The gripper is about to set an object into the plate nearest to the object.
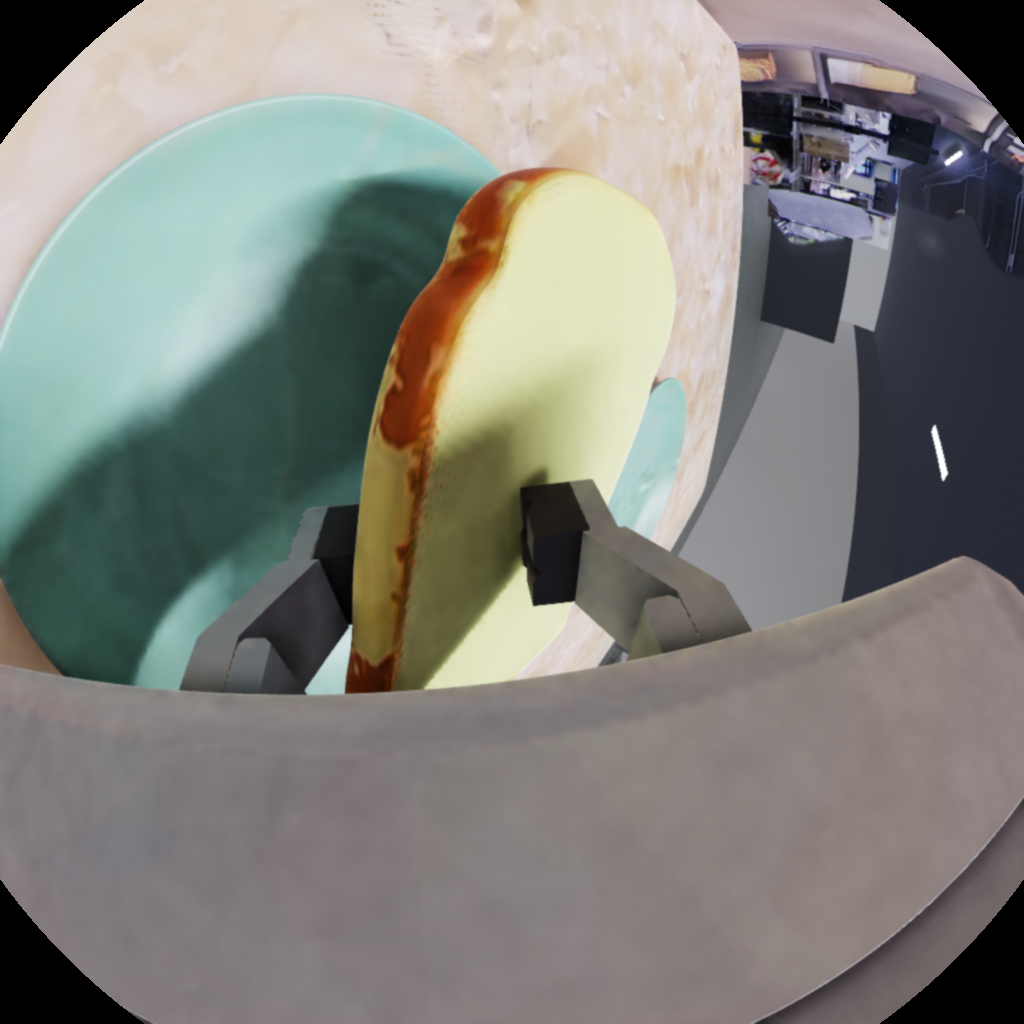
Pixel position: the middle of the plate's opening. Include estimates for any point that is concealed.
[372, 472]

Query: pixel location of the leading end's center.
[523, 478]

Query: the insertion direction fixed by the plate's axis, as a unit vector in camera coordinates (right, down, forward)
[-0.79, -0.37, 0.50]

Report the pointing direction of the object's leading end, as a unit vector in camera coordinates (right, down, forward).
[-0.82, -0.36, 0.44]

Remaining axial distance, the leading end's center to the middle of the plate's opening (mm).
26.5 mm

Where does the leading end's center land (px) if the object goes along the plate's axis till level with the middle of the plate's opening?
[448, 448]

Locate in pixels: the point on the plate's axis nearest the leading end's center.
[447, 511]

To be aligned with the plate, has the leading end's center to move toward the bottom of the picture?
yes

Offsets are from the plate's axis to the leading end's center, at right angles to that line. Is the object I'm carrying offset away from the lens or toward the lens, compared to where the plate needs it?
It's offset away from the lens.

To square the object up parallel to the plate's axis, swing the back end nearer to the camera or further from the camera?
nearer

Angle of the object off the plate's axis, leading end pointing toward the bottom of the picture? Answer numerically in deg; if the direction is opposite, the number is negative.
1.1
